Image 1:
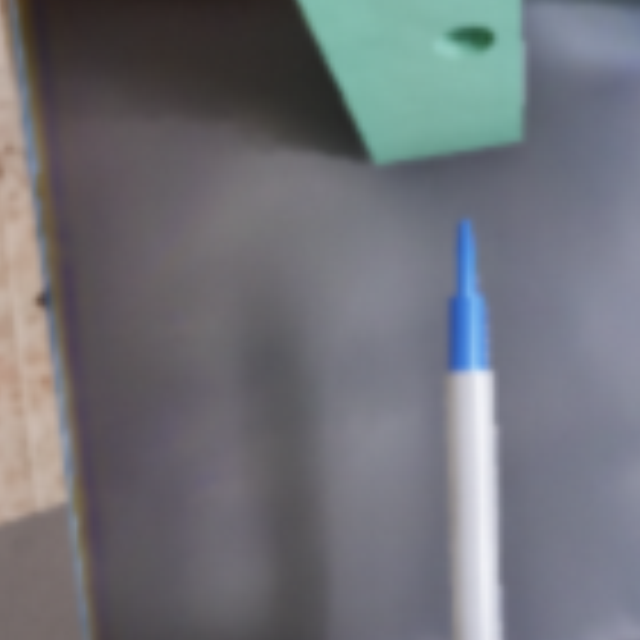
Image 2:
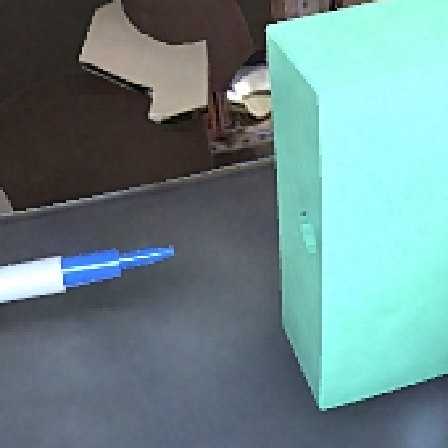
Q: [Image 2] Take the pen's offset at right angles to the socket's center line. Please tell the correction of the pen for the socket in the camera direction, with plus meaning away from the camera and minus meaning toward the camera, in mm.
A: -2.1 mm
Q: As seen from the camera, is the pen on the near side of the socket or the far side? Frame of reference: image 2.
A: far
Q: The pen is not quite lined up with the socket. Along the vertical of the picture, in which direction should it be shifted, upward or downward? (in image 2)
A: Downward
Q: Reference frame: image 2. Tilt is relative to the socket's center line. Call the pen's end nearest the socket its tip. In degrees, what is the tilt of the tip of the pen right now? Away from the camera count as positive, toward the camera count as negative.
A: -8°
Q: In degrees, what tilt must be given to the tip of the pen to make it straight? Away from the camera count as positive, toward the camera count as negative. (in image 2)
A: +8°
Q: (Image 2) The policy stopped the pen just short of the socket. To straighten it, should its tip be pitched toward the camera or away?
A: Its tip should be pitched away from the camera.
